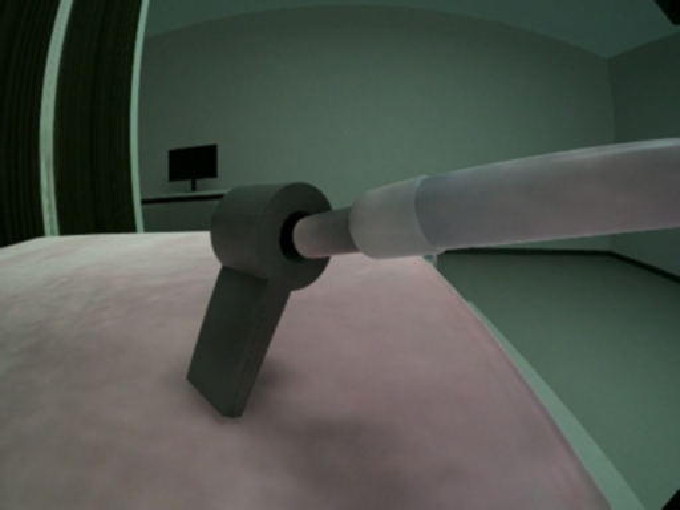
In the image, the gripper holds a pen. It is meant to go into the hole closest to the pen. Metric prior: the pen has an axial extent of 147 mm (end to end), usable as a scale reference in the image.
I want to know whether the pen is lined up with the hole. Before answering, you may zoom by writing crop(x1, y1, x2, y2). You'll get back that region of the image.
crop(200, 160, 390, 350)
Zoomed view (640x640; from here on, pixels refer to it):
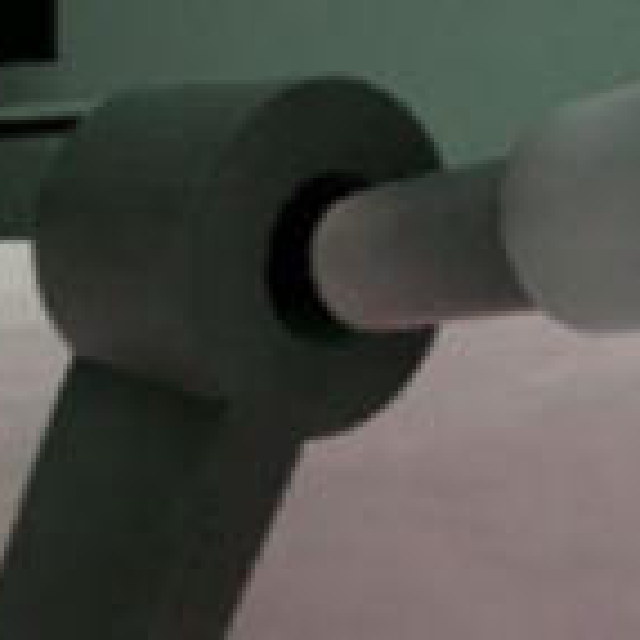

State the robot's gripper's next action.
Swing the pen's tail end 12° down in the image and 4° farther from the camera, pivoting on its leading end. Then push it straight in.
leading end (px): (355, 264)
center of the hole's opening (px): (336, 260)
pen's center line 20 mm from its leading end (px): (561, 229)
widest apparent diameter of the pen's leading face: 136 px
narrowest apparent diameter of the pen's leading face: 101 px
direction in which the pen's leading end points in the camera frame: [-0.74, 0.08, 0.67]
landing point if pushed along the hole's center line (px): (327, 259)
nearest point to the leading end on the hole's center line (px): (365, 264)
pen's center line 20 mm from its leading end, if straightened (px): (569, 297)
